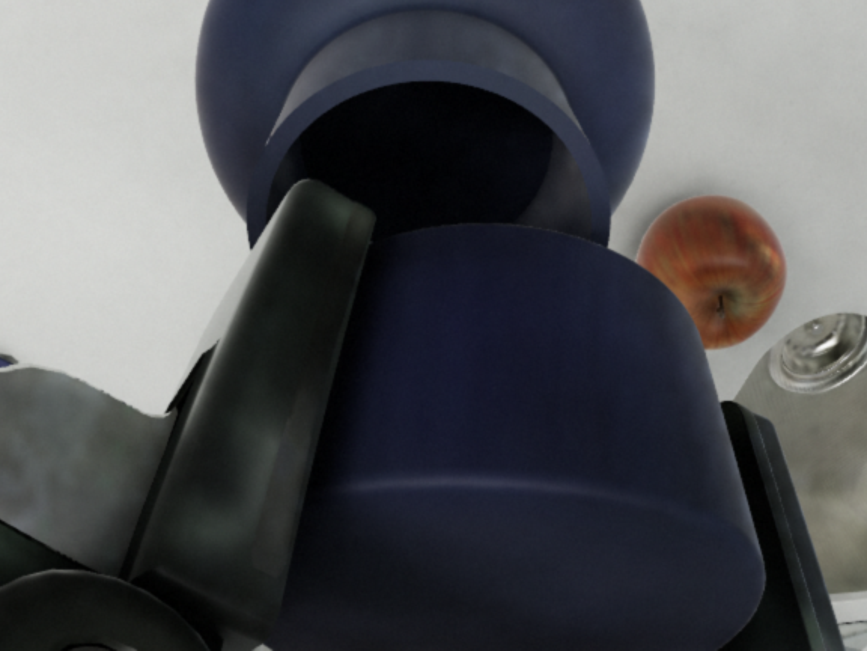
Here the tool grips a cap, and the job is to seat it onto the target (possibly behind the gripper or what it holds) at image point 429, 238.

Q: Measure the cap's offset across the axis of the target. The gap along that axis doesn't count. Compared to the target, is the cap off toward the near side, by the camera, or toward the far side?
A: Toward the far side, 13.5 mm.

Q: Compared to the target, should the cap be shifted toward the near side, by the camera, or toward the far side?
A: Toward the near side, 13.5 mm.

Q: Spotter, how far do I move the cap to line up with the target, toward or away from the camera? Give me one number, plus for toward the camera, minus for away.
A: +13.5 mm

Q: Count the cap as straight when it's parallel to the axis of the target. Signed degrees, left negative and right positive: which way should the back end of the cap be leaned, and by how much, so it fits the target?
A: +7°

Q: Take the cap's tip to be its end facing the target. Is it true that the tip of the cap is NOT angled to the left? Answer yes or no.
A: yes

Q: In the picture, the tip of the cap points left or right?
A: right

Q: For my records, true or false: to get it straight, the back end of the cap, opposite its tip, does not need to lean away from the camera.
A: True

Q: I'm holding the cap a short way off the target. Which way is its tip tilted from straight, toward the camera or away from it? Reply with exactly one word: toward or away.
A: toward

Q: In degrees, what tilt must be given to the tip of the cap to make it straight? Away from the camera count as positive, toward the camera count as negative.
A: +6°

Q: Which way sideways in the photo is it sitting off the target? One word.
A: right

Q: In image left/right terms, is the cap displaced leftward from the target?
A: No

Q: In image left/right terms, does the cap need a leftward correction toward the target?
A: Yes
